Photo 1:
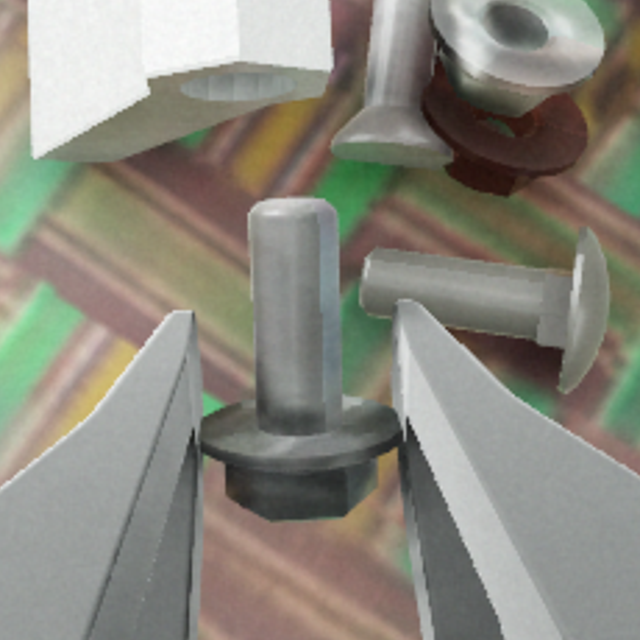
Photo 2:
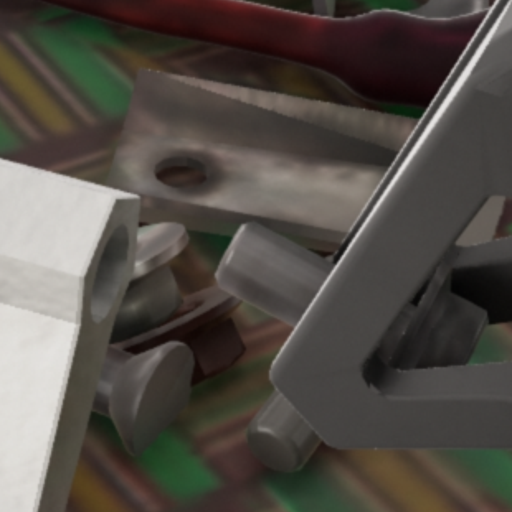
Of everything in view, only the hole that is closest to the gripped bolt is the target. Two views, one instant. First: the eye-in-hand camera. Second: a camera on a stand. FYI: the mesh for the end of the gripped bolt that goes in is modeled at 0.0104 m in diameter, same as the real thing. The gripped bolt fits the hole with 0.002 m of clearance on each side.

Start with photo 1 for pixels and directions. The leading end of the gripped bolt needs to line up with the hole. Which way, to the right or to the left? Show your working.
Leading end at x=292, y=201, hole at x=238, y=87
Gap along the axis ≈ 15.0 mm
Pushed straight in, it lands at x=285, y=75
Its miss has a component of 47.4 px to the right
Scale that way ≈ 8.38 px/mm
Offset = 47.4 / 8.38 = 5.7 mm
Answer: Left
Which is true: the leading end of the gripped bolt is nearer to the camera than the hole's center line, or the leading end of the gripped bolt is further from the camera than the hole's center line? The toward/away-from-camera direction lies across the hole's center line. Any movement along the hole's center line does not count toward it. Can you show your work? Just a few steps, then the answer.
Photo 1: leading end at x=292, y=201, hole at x=238, y=87
Photo 2: leading end at x=228, y=250, hole at x=110, y=273
Let g be the gap along the axis, d the offset away from photo 1's camera, and s the offset to the right in photo 1
s ≈ 5.7 mm
In photo 1 it looks 13.4 mm out along the axis: 0.97 g + 0.24 d = 13.4
In photo 2 it looks -7.4 mm across the axis (down is positive): 0.78 d - 0.63 s = -7.4
Solving: g = 15.0 mm, d = -4.9 mm
Answer: Nearer
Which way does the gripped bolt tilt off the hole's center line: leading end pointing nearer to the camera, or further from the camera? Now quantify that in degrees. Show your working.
If it were straight, the gripped bolt would be seen about 82° from end-on
It's seen about 97° from end-on
Its back end leans 97 - 82 = 15° further from the camera, so its leading end points nearer to the camera
Answer: Nearer, 15°
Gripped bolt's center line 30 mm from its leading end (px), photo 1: x=300, y=451
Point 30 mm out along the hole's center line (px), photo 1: x=251, y=336
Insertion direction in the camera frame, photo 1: [-0.06, -0.99, 0.11]
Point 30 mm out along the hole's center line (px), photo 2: x=316, y=330
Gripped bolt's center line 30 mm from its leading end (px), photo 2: x=422, y=352
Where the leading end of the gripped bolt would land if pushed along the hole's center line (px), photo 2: x=126, y=223
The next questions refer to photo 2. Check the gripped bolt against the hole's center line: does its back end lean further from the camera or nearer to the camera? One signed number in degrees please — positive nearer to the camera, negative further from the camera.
-9
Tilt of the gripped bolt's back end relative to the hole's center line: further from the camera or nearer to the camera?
Further
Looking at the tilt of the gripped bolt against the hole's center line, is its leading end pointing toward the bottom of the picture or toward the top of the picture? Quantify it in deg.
Up, 13°
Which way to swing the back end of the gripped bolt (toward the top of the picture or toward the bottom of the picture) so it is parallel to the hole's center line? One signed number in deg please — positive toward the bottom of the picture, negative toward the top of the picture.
-13
